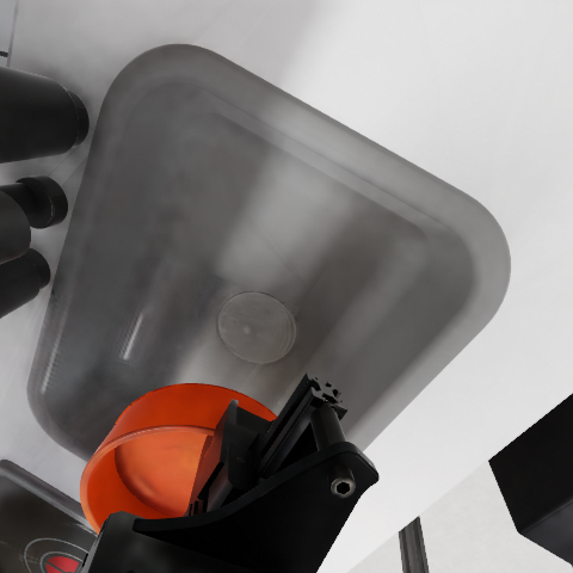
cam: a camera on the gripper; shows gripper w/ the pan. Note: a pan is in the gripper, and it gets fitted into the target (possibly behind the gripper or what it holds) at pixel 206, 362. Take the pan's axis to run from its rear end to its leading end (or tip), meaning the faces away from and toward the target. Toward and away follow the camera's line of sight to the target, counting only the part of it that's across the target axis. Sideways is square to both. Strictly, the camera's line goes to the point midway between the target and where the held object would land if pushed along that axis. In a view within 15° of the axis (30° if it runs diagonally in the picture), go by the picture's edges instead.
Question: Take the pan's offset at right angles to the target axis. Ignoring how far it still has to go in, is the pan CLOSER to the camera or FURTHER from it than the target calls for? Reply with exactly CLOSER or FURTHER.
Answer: FURTHER
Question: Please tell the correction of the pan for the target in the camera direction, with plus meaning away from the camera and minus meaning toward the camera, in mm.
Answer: -30 mm
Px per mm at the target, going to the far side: 1.6
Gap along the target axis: 25 mm
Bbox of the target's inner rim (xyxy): [29, 43, 519, 552]
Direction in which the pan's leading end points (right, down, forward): [0.02, -0.41, 0.91]
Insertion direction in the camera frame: [0.24, -0.37, 0.90]
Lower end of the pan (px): [200, 458]
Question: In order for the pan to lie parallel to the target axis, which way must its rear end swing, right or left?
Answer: Left
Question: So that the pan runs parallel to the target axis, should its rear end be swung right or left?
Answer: Left
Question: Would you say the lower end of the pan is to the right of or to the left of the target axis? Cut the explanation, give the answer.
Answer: Right
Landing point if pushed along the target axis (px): [218, 420]
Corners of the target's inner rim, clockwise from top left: [135, 43], [519, 260], [248, 552], [29, 420]
